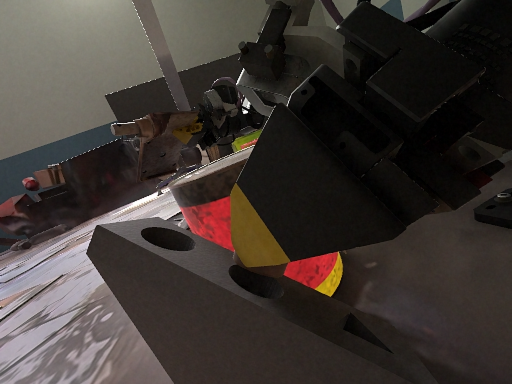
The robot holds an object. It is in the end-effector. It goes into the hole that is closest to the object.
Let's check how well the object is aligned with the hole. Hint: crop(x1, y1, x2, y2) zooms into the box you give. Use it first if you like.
crop(170, 220, 290, 340)
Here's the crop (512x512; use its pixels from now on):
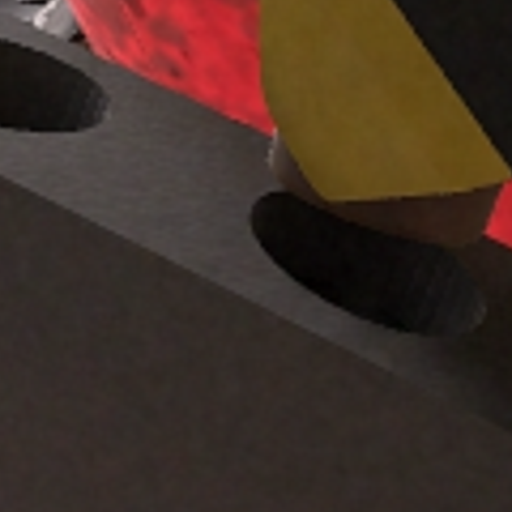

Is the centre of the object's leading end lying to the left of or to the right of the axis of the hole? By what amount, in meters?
Left, 0.0018 m

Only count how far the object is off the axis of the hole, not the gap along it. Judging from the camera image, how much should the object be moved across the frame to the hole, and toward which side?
1.8 mm toward the right

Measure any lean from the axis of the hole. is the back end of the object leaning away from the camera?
yes

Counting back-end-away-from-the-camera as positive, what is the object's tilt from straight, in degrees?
8.6 degrees

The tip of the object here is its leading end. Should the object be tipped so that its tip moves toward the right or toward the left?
Its tip should move toward the left.

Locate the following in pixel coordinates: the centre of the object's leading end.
(373, 202)

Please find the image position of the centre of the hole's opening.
(367, 254)

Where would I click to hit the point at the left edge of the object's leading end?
(267, 166)

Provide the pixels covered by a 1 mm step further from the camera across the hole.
3.2

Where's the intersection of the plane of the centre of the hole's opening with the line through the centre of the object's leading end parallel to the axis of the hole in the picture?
(355, 247)
